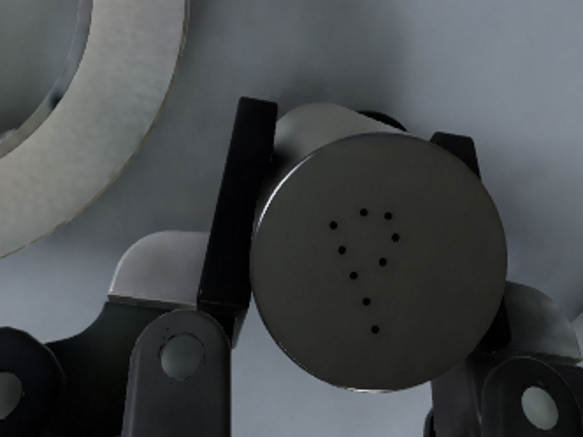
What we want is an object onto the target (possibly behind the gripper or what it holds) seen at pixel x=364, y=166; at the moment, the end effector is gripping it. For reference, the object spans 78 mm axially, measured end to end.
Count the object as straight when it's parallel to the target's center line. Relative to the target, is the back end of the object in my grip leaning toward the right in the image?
No

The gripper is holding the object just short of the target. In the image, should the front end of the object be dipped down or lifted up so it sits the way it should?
up

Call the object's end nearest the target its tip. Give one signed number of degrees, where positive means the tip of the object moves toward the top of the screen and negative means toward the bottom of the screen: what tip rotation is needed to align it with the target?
7

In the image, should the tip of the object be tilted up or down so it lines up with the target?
up

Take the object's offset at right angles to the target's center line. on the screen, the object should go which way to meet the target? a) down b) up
a

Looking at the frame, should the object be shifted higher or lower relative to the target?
Lower

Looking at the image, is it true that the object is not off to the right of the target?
Yes

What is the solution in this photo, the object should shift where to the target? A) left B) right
B
